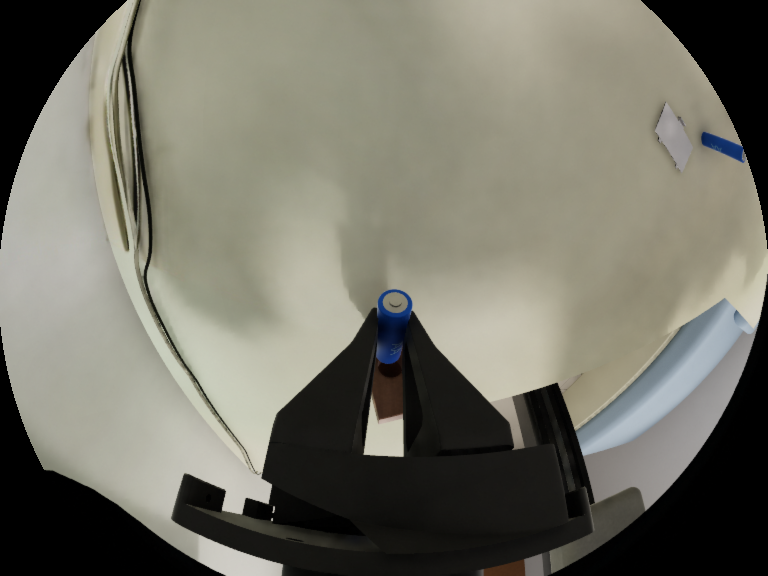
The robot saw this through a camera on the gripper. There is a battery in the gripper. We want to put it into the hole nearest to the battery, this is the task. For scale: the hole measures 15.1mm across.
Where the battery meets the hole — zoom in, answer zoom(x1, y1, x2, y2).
zoom(310, 290, 420, 400)
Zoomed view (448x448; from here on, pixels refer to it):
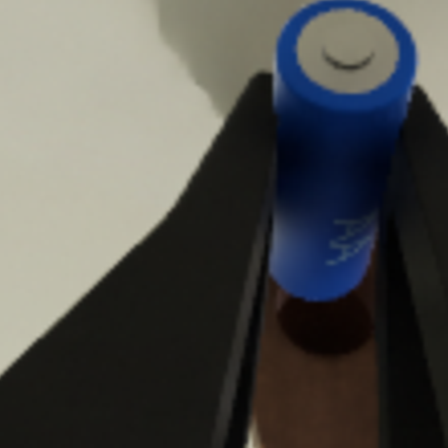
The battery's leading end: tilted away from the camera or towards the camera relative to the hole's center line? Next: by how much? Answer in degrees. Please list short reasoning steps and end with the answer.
If it were straight, the battery would be seen about 20° from end-on
It's seen about 24° from end-on
Its tail end leans 24 - 20 = 4° away from the camera, so its leading end points towards the camera
=> 4° towards
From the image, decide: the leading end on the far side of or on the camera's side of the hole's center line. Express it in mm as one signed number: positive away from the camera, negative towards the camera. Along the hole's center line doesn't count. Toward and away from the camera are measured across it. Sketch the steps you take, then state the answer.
Leading end at [316, 256], hole at [328, 306]
Gap along the axis ≈ 9.1 mm
Pushed straight in, it lands at [313, 277]
Its miss has a component of 26.2 px away from the camera
Scale that way ≈ 6.55 px/mm
Offset = 26.2 / 6.55 = 4.0 mm
=> 4.0
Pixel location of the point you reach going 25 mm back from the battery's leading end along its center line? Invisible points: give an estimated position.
[329, 168]
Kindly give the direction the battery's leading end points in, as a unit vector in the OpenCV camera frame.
[-0.05, 0.62, 0.79]
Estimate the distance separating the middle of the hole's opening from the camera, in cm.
15.6 cm
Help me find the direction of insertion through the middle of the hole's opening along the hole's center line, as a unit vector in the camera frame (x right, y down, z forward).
[-0.03, 0.56, 0.83]
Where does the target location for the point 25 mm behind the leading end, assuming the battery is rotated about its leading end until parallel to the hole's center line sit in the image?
[326, 182]
